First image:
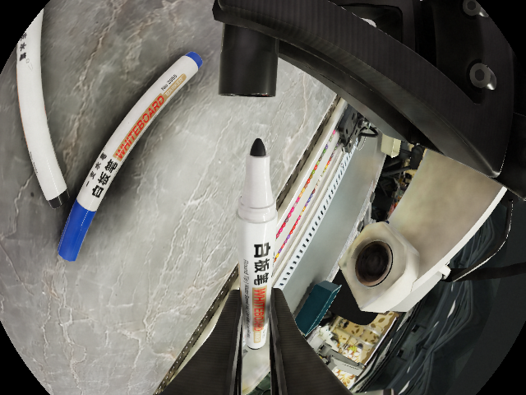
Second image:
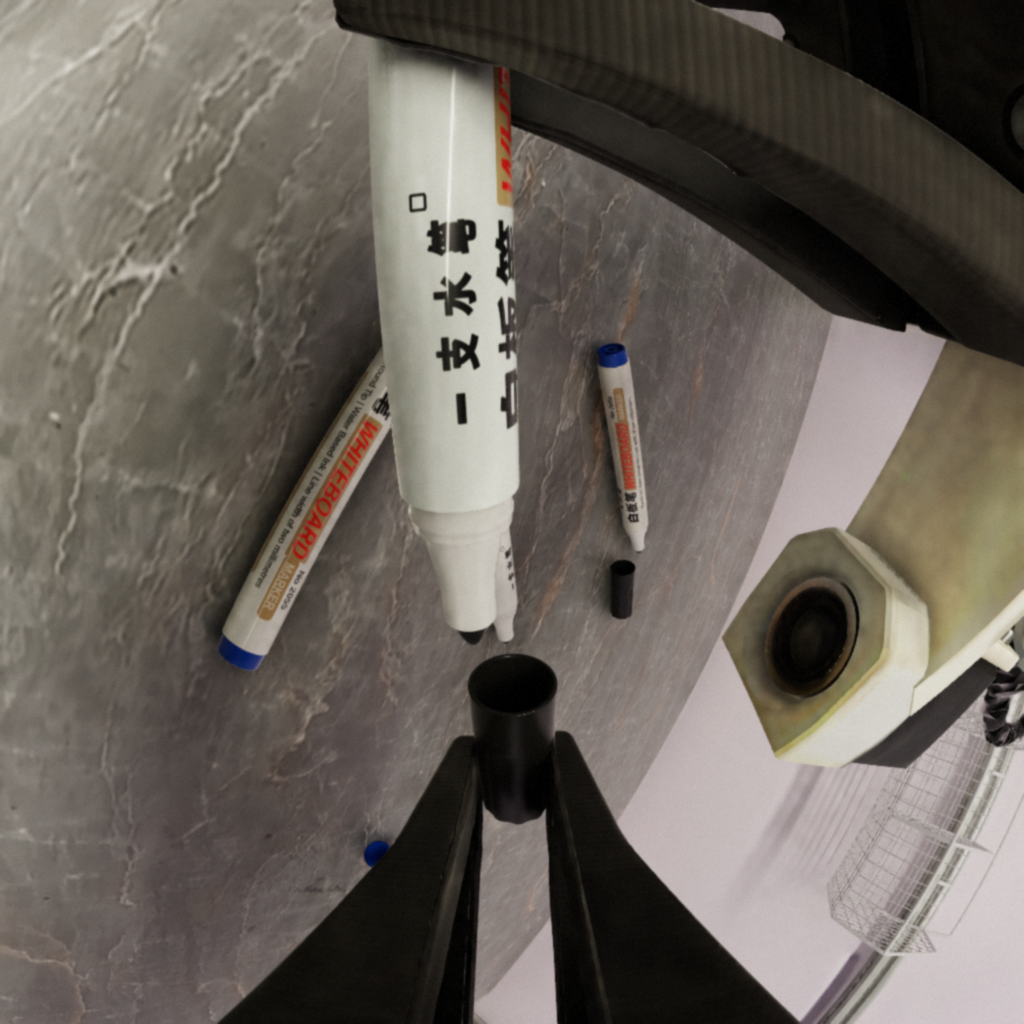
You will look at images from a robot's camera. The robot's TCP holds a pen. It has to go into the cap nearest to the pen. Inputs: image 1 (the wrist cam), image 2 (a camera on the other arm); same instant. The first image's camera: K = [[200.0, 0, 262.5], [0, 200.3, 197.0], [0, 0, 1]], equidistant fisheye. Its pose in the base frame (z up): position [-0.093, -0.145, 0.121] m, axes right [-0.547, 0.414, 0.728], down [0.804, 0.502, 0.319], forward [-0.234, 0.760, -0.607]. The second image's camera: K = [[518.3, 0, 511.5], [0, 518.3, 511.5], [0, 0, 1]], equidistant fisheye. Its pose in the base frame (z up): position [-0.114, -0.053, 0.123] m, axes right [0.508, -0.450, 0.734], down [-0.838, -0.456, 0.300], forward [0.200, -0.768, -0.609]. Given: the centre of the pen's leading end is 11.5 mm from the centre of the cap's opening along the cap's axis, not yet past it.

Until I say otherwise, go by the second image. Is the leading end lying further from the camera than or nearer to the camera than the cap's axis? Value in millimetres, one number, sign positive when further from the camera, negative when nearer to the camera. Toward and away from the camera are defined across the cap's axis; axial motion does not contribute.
-3.4
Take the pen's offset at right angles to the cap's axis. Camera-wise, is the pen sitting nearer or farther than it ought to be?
nearer
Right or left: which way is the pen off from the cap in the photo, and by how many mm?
Left, 5.4 mm
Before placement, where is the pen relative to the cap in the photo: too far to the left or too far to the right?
It's too far to the left.
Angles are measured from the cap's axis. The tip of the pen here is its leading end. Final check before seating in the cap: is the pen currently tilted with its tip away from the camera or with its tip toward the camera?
It is tilted with its tip 1.6° away from the camera.
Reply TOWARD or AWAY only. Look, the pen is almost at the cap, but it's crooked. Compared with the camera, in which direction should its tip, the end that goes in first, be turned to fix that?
TOWARD
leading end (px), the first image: [258, 137]
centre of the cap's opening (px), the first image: [246, 95]
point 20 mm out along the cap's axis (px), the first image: [243, 171]
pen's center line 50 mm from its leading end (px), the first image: [255, 268]
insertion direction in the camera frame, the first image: [0.06, -0.90, -0.44]
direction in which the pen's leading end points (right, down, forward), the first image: [0.03, -0.90, -0.44]
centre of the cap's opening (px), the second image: [512, 682]
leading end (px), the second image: [473, 643]
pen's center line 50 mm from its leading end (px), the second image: [444, 247]
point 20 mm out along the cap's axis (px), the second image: [508, 576]
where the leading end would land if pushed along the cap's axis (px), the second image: [478, 699]
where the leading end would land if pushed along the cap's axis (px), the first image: [260, 97]
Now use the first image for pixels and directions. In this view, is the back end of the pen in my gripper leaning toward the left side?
No
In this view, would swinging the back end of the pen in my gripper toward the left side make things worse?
No
